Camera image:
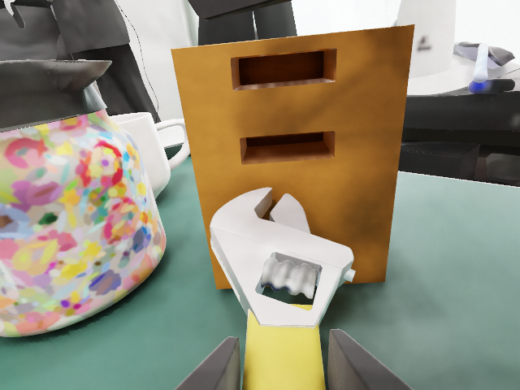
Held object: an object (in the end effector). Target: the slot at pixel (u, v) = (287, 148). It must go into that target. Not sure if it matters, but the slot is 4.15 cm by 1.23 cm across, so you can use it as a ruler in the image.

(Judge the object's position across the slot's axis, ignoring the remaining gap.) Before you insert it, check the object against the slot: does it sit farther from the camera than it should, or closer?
Farther

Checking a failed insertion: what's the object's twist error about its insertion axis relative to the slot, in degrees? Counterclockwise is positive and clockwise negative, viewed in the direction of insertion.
-6.1°

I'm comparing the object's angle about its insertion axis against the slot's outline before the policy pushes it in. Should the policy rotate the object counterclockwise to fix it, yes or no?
Yes.

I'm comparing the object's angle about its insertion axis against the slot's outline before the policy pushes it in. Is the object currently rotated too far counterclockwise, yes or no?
No.

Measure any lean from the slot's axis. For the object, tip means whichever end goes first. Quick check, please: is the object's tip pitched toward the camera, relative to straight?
Yes

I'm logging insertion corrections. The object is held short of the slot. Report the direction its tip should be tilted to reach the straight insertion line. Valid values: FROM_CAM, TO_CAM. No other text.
FROM_CAM

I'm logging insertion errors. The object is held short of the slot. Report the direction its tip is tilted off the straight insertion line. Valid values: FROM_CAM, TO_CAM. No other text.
TO_CAM

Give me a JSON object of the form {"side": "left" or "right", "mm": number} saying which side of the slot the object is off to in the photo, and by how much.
{"side": "left", "mm": 10.4}

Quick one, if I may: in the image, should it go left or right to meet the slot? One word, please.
right

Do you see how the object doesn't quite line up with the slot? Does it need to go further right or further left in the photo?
It needs to go further right.
